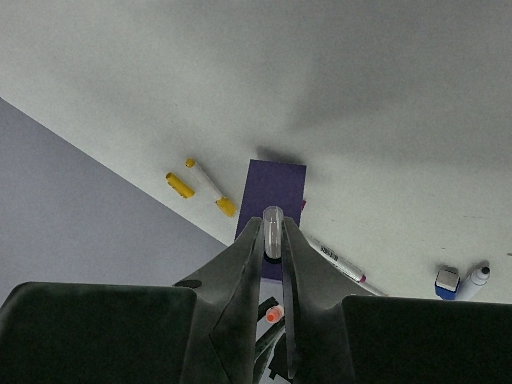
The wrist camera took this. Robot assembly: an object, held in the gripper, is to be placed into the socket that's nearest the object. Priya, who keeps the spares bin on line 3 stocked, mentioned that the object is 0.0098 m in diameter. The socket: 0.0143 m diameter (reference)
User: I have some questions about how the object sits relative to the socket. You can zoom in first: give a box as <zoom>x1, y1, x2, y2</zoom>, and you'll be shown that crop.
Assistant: <zoom>210, 200, 310, 300</zoom>
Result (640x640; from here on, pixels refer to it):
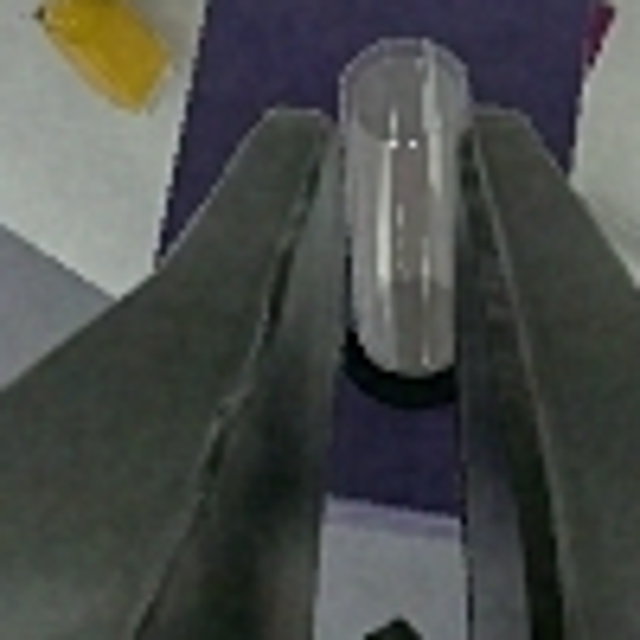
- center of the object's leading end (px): [414, 321]
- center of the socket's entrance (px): [415, 325]
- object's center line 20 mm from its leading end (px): [409, 198]
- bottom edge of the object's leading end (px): [415, 375]
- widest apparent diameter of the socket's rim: 170 px
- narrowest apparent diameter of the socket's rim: 167 px
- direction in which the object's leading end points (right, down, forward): [0.07, 0.62, 0.78]
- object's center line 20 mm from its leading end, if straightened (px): [409, 265]
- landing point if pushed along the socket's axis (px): [414, 325]

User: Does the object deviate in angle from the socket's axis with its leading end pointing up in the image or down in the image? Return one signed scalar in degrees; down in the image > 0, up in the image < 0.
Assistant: 16

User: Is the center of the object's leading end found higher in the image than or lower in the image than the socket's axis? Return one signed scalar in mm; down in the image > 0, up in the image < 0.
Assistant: 0.0
